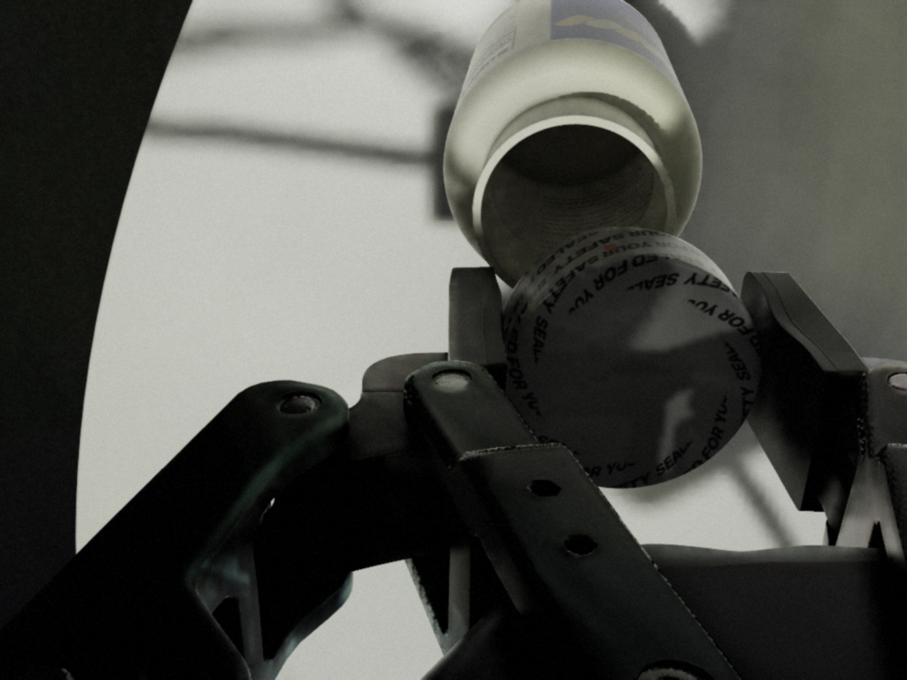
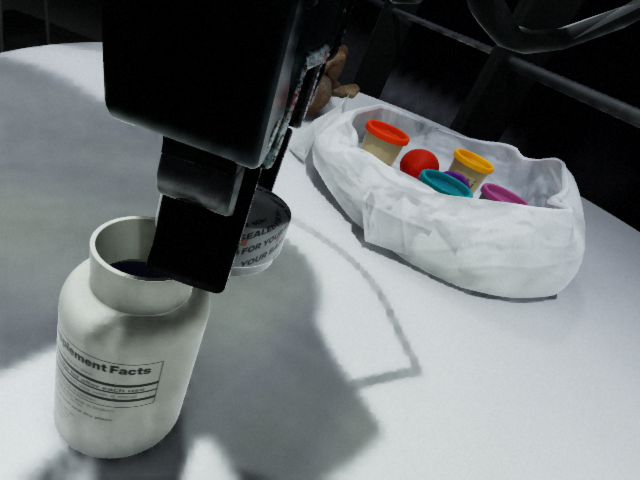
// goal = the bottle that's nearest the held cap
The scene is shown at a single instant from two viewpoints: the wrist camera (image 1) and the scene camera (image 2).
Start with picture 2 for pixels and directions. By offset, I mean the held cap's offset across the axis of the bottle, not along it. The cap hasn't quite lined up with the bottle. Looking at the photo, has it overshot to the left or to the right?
It has overshot to the right.
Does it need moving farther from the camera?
No.
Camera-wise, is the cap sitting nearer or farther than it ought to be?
farther
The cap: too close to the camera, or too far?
Too far
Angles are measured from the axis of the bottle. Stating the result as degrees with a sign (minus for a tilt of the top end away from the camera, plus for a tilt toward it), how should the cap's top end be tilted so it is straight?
+6°
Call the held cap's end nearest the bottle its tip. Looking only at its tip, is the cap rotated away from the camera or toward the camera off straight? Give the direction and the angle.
Toward the camera, 6°
